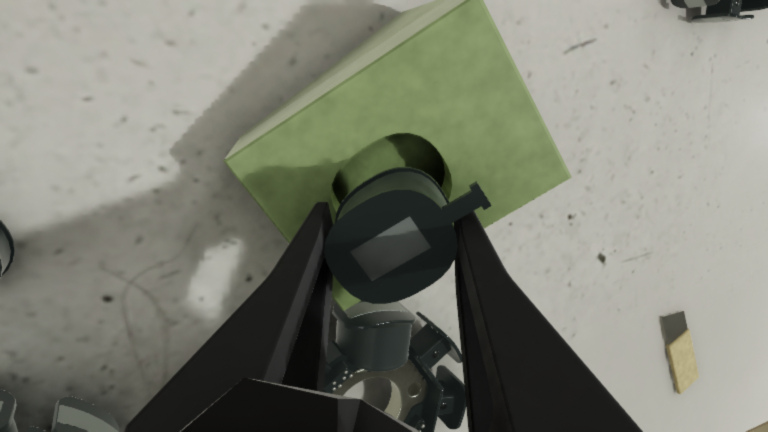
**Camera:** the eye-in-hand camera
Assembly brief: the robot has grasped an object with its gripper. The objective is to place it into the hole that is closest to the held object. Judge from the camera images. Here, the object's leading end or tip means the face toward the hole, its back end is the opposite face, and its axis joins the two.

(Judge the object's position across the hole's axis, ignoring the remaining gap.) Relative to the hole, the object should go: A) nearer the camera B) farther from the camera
A

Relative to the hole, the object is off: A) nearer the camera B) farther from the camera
B

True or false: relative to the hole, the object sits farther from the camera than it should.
True

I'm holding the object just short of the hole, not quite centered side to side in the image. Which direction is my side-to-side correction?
Rightward.

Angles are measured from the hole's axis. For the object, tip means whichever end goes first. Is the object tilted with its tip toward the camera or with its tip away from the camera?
It's tilted 3° with its tip away from the camera.

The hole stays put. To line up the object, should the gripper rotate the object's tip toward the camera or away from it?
Rotate the tip 3° toward the camera.

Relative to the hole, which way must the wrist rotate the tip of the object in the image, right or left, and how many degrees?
Left, 7 degrees

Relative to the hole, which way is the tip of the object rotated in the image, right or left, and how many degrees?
Right, 7 degrees
